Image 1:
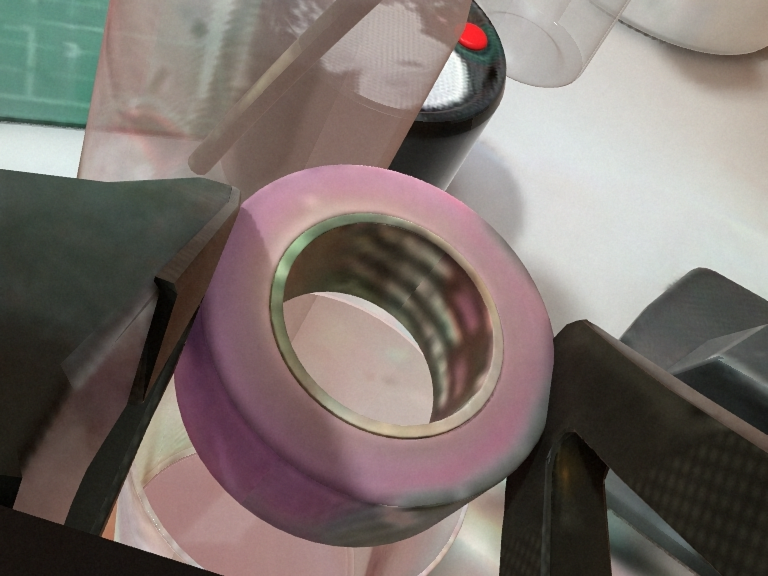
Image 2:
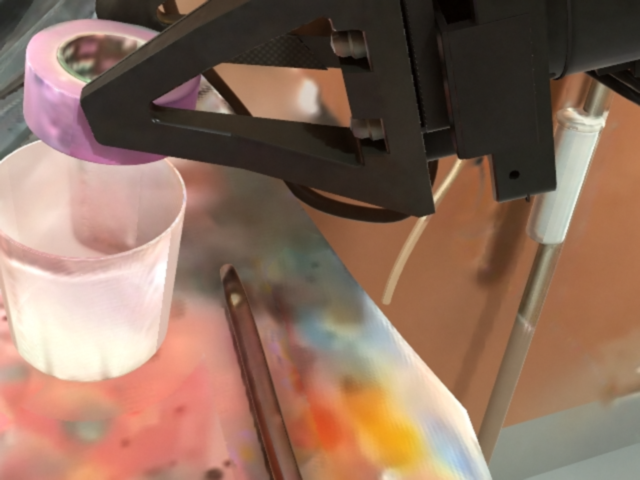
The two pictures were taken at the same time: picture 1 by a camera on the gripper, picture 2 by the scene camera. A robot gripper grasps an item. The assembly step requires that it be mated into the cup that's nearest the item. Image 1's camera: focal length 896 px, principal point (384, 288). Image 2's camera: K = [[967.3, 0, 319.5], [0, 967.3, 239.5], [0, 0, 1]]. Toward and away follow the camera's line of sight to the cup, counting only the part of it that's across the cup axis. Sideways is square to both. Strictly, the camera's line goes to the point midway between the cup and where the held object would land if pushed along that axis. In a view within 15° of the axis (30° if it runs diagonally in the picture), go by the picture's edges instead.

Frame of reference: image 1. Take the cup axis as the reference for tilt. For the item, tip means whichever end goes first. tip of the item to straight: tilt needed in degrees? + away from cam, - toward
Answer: -5°
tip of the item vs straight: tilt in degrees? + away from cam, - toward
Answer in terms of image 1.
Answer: +5°
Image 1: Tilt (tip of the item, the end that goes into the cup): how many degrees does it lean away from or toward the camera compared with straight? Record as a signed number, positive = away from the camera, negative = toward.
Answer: 5°
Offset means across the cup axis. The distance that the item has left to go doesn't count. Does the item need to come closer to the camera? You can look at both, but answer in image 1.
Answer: No.
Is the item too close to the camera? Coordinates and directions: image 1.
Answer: Yes.
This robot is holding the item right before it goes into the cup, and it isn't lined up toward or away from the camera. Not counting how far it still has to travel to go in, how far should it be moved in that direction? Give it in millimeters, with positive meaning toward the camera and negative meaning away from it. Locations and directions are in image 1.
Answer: -7 mm
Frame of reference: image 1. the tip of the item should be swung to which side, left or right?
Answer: right
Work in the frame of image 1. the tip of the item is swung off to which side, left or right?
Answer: left
